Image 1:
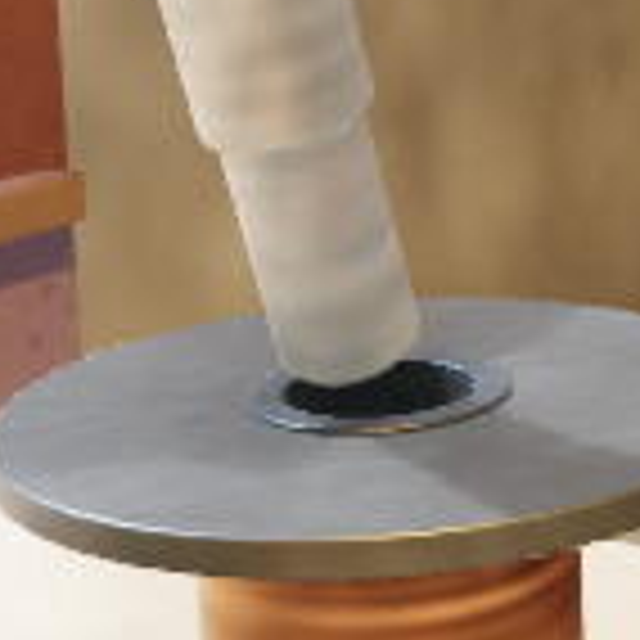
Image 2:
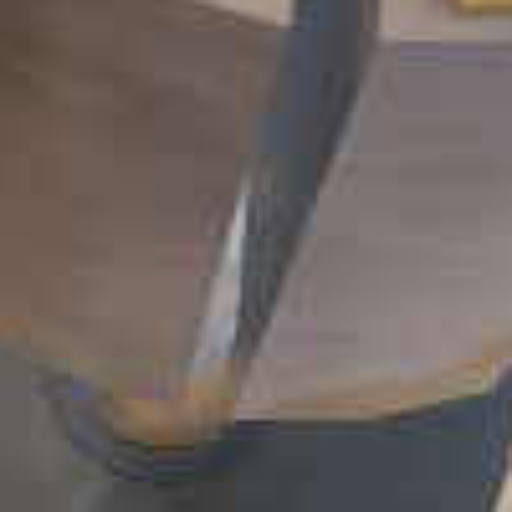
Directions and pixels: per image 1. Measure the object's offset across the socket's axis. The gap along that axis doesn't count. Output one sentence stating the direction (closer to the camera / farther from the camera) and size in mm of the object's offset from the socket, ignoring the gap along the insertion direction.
The object is 2.6 mm closer to the camera.
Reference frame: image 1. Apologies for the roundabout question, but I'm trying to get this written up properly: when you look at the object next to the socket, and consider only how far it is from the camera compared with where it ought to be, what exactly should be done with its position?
Move it farther from the camera
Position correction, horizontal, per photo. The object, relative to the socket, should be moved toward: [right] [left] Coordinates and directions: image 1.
Right
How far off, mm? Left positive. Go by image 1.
1.7 mm
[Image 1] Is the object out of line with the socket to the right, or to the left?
left
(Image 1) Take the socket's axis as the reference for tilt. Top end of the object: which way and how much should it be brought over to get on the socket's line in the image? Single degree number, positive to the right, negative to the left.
11°
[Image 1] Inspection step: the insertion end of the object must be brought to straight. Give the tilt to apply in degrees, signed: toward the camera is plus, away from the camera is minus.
15°
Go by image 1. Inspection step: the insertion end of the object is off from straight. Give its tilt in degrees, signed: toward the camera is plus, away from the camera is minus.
-15°
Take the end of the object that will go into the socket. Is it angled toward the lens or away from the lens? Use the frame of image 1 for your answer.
Away from the lens
